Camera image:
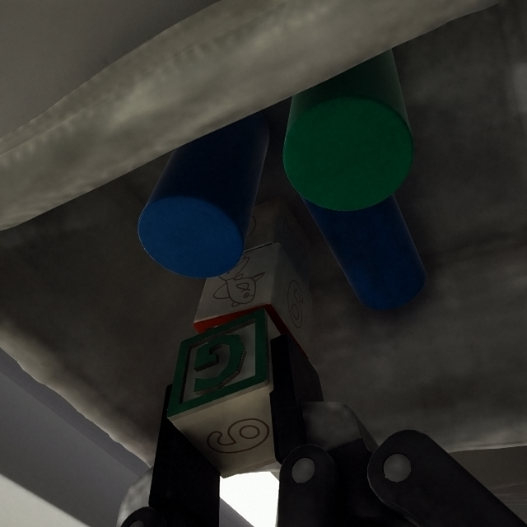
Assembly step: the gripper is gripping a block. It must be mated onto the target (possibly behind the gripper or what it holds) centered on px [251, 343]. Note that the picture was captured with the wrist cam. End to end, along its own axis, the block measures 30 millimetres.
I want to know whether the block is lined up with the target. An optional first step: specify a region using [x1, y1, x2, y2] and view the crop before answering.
[120, 240, 360, 480]
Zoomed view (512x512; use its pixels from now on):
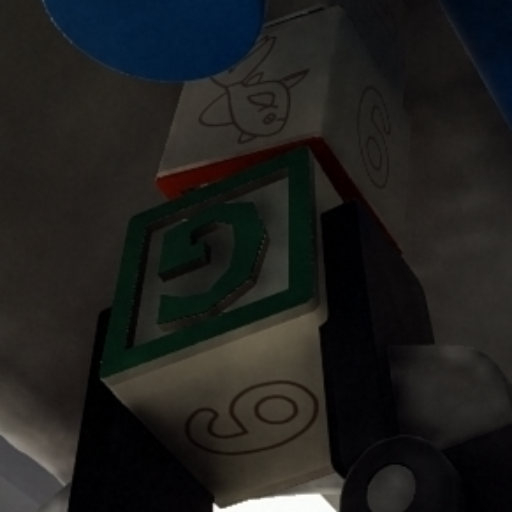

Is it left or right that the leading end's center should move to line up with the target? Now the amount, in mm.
right, 1.5 mm

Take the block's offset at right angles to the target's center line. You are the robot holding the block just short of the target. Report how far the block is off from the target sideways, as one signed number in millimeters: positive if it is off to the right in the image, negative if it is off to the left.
-1.5 mm

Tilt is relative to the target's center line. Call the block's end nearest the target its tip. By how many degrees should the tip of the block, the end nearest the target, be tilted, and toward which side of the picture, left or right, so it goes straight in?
6.6° to the right

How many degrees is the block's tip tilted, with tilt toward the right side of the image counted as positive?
-6.6°

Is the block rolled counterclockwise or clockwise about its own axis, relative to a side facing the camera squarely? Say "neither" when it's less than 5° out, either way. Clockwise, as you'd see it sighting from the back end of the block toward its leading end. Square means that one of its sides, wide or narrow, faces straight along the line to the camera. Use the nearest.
counterclockwise

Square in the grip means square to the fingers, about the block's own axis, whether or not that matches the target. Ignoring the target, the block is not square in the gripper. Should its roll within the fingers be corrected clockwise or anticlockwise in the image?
Anticlockwise

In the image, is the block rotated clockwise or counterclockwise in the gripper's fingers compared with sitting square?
clockwise

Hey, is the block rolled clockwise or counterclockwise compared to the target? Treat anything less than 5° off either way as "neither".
neither

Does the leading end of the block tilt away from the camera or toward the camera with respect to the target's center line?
away

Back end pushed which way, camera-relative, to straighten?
Away from the camera.

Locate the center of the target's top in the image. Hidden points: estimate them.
(280, 220)

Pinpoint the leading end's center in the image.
(265, 248)

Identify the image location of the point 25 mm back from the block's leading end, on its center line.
(263, 383)

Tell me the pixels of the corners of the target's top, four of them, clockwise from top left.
(150, 181), (320, 137), (405, 258), (246, 289)

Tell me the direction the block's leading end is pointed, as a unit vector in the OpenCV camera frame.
[-0.02, -0.52, 0.85]

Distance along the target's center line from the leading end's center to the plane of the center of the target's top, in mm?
6.6 mm

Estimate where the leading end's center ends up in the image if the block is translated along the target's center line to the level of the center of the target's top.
(271, 214)
